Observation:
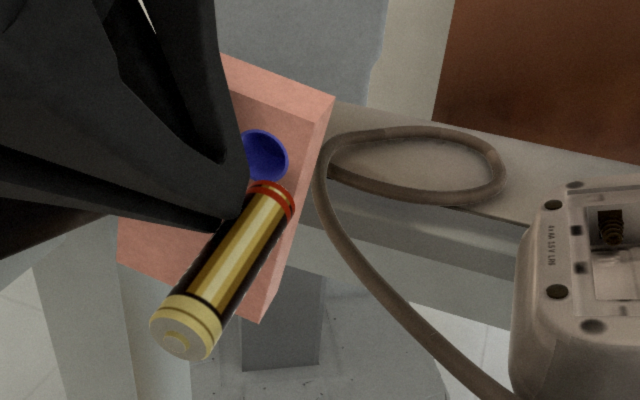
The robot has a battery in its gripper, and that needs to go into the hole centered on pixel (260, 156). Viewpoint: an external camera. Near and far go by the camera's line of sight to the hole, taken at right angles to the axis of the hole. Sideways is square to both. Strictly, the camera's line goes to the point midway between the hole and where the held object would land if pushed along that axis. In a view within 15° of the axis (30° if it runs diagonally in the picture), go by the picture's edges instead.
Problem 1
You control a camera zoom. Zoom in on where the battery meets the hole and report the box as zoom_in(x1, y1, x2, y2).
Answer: zoom_in(140, 70, 450, 380)
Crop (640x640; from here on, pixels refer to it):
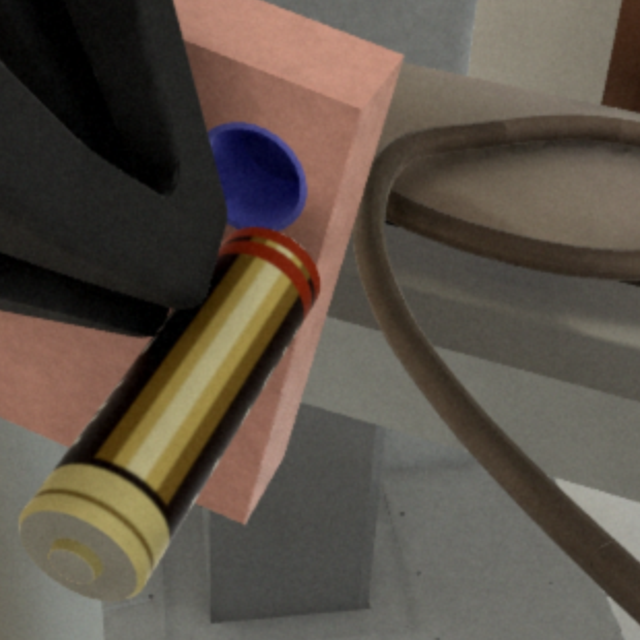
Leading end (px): x=272, y=268
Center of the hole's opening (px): x=248, y=179
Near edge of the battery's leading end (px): x=298, y=237
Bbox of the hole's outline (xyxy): [198, 129, 300, 227]
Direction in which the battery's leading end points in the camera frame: [0.33, -0.59, 0.74]
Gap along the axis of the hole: 13 mm
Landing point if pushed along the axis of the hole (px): x=307, y=220

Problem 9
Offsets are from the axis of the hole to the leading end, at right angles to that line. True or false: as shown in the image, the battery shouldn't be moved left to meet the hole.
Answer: False

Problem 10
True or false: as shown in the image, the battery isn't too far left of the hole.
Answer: True

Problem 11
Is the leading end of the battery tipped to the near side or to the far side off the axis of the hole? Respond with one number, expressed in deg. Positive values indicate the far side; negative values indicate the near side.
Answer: -6

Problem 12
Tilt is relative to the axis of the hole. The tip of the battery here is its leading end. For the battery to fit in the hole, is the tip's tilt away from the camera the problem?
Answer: No
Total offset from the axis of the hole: 10 mm
